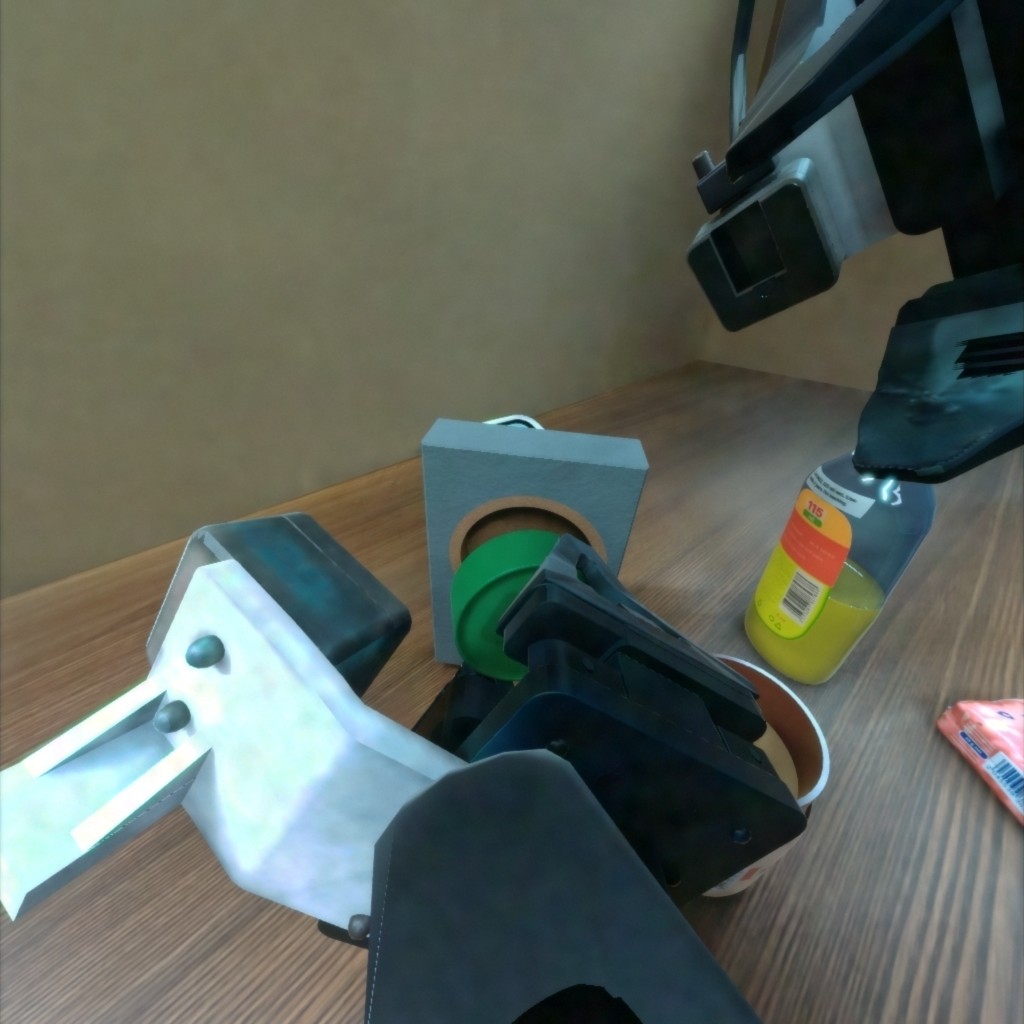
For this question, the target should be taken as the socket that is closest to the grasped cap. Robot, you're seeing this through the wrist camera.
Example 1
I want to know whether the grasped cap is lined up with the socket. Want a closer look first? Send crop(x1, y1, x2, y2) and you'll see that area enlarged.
crop(420, 430, 690, 700)
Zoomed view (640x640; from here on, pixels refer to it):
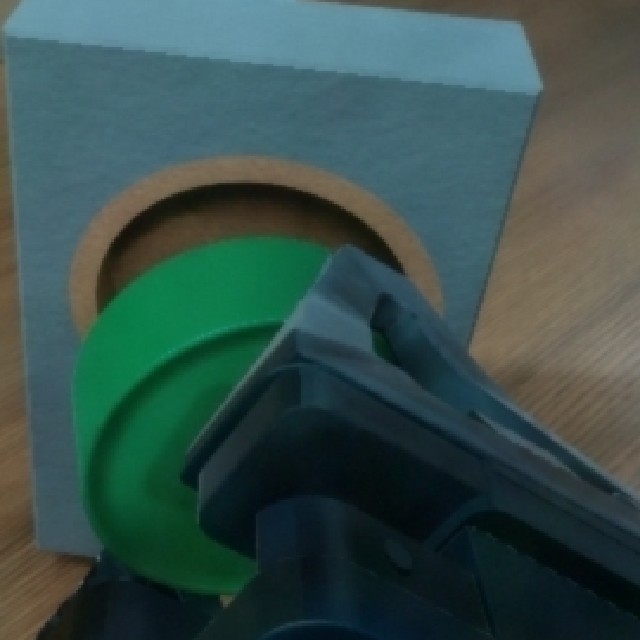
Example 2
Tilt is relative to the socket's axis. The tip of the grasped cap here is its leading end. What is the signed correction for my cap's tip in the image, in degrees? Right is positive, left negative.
16.1°
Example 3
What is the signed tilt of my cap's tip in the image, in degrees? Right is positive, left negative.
-16.1°
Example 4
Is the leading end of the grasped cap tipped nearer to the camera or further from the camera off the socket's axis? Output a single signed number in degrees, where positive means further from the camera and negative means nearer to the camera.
6.0
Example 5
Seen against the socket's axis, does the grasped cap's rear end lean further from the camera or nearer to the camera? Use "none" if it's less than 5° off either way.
Nearer
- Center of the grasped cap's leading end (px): [243, 381]
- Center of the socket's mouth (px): [252, 315]
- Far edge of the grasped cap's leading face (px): [230, 504]
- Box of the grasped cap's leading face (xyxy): [72, 236, 404, 504]
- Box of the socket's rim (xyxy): [95, 182, 413, 427]
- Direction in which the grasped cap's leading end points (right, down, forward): [-0.17, -0.48, 0.86]
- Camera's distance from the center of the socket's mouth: 20.9 cm
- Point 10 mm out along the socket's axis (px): [247, 347]
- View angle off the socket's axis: 40.9°
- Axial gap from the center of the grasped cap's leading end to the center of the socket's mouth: 19.7 mm
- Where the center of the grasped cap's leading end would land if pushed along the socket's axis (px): [251, 316]
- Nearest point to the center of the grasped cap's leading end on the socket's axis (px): [243, 380]
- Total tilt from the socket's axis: 17.2°
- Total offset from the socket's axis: 0.2 mm
